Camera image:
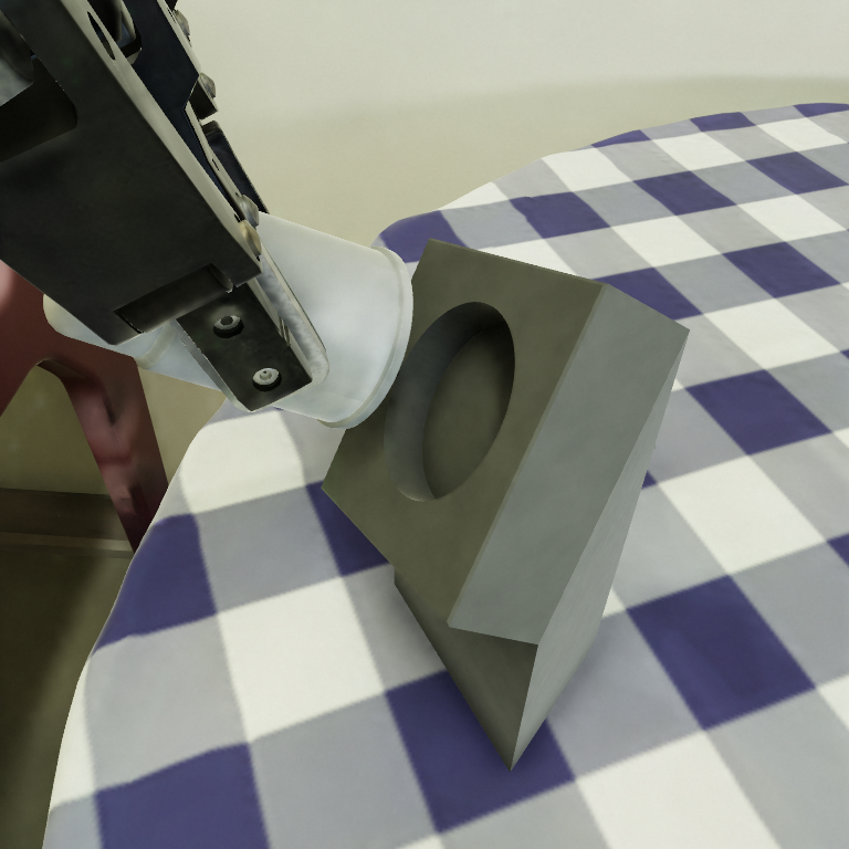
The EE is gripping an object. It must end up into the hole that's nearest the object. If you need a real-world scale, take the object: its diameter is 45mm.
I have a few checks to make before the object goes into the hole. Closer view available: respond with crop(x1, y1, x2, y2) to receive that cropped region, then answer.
crop(270, 160, 690, 580)
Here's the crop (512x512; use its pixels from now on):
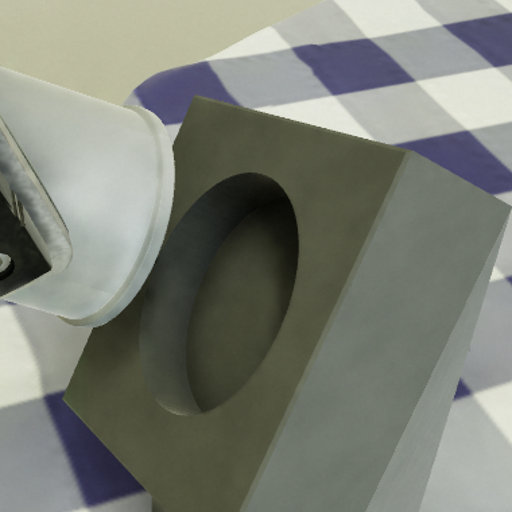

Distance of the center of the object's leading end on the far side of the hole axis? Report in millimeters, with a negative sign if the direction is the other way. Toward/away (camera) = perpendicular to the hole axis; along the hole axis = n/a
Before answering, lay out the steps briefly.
Leading end at (108,217), hole at (211,291)
Gap along the axis ≈ 16.1 mm
Pushed straight in, it lands at (173,244)
Its miss has a component of 53.0 px further from the camera
Scale that way ≈ 2.61 px/mm
Offset = 53.0 / 2.61 = 20.3 mm
=> +20.3

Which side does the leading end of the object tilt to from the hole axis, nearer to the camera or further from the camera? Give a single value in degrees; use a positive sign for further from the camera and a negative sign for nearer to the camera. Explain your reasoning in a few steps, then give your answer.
If it were straight, the object would be seen about 64° from end-on
It's seen about 61° from end-on
Its tail end leans 64 - 61 = 3° nearer to the camera, so its leading end points further from the camera
=> +3

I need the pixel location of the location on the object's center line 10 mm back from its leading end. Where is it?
(65,204)

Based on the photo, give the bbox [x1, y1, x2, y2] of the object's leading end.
[52, 108, 175, 328]

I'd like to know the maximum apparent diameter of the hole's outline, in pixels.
255 px

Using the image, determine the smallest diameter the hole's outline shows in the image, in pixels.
139 px

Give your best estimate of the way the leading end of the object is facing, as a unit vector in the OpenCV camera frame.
[0.80, 0.20, 0.57]

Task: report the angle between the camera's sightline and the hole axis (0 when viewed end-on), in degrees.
57°
